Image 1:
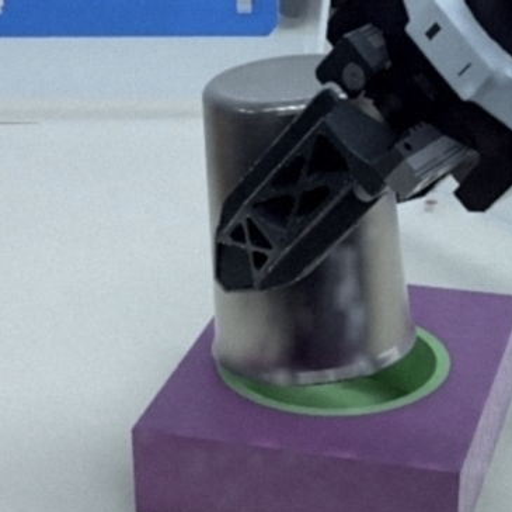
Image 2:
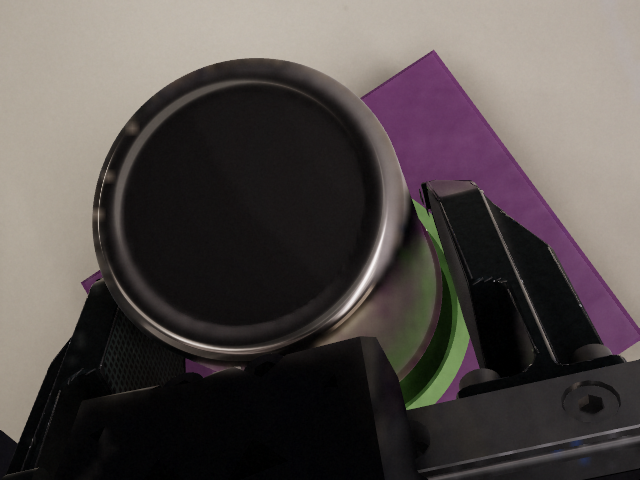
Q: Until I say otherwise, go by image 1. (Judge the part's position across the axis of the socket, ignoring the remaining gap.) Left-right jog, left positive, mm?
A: -5.5 mm
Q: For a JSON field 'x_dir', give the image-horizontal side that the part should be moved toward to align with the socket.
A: right
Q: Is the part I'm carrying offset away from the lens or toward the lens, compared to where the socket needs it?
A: It's offset away from the lens.
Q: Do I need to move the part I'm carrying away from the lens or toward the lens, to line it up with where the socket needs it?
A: I need to move it toward the lens.
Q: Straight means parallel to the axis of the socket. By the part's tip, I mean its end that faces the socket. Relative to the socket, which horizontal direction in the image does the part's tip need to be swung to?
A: Left
